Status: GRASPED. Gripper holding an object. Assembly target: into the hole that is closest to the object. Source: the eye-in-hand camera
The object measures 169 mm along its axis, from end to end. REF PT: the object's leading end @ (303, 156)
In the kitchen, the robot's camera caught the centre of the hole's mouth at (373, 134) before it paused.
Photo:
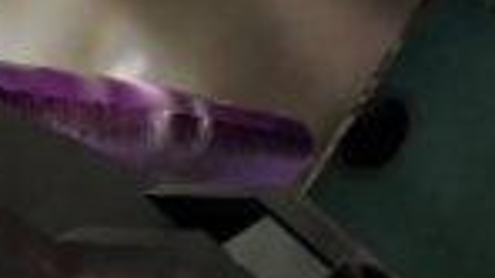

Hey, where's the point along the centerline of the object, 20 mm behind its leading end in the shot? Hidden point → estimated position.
(206, 145)
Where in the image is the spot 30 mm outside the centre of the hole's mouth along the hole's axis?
(225, 129)
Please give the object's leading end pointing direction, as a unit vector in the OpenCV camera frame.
[0.46, 0.05, 0.89]
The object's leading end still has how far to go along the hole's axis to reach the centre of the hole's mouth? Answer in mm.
18.9 mm
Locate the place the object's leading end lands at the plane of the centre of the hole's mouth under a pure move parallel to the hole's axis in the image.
(391, 157)
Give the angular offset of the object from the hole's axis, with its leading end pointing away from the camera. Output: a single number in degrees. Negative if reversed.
5
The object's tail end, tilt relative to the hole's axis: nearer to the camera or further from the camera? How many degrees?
5° nearer
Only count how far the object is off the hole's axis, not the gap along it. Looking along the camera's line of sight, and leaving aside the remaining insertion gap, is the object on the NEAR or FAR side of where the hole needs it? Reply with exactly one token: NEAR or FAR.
NEAR
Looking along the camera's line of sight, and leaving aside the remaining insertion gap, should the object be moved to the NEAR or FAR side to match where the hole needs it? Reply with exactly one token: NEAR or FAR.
FAR
